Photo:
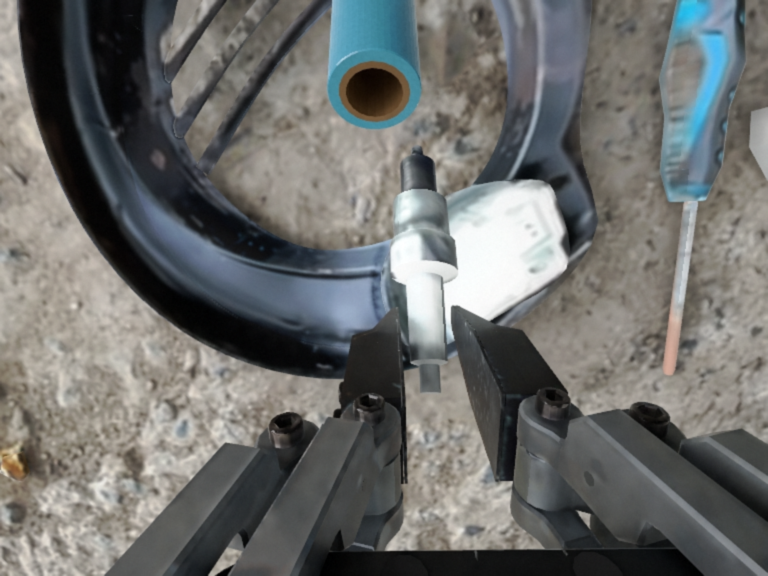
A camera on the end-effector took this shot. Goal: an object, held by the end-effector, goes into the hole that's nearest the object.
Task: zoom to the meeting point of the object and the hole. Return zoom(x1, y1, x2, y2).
zoom(240, 60, 570, 390)
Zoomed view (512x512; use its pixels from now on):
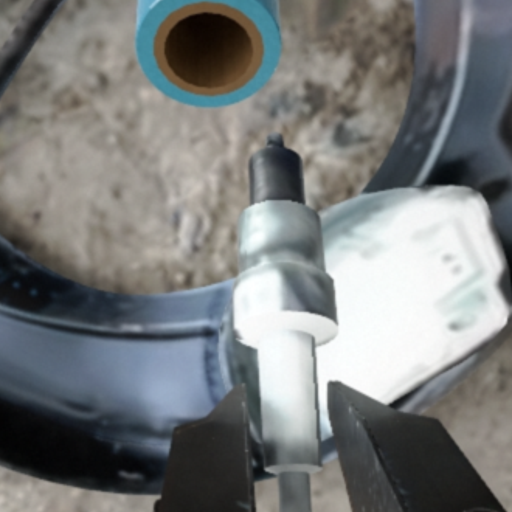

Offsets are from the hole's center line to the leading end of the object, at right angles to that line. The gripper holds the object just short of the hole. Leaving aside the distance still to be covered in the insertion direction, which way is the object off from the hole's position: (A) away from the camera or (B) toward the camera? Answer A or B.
B

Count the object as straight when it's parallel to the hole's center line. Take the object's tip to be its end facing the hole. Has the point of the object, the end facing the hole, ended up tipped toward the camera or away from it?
Toward the camera

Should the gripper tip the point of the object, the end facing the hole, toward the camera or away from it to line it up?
Away from it

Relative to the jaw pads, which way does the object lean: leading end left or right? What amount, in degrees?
0°
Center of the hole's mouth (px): [208, 52]
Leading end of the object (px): [274, 137]
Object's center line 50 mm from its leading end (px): [286, 334]
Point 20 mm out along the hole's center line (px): [209, 111]
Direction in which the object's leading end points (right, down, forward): [-0.02, -0.93, 0.36]
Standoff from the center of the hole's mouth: 30.0 mm
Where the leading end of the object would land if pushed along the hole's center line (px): [268, 46]
